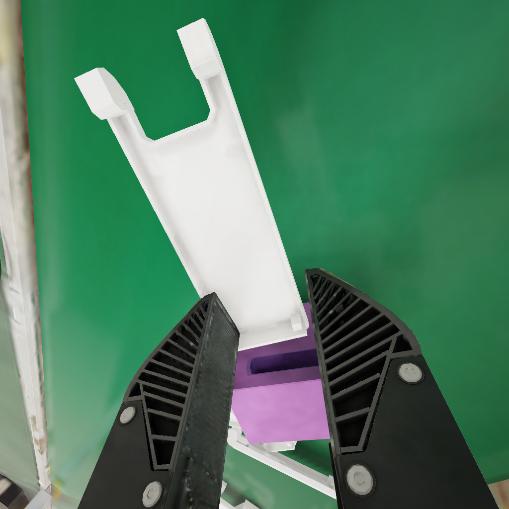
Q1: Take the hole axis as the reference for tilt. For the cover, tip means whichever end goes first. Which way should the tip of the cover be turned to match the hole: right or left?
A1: Left
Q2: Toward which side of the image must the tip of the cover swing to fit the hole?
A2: Left
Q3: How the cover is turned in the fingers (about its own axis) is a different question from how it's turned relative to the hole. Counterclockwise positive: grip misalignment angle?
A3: +3°
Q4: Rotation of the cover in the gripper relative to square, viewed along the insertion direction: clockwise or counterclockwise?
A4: Counterclockwise
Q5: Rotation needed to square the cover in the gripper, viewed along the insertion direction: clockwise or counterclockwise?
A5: Clockwise
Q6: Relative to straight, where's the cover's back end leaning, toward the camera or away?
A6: It's leaning toward the camera.
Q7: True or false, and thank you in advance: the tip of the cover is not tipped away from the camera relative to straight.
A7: False
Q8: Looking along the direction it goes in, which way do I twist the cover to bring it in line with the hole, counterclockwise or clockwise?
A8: Twist it 5° clockwise.
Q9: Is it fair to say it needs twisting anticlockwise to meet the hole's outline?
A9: No
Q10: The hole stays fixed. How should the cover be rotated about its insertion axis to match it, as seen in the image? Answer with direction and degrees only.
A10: clockwise 5 degrees
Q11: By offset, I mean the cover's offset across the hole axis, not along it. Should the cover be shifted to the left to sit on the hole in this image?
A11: No
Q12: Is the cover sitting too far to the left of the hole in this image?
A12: Yes
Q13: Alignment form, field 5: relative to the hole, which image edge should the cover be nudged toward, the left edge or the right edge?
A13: Right edge
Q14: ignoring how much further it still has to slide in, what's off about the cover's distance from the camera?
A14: it's too close
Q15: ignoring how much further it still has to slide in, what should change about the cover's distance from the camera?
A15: make it farther
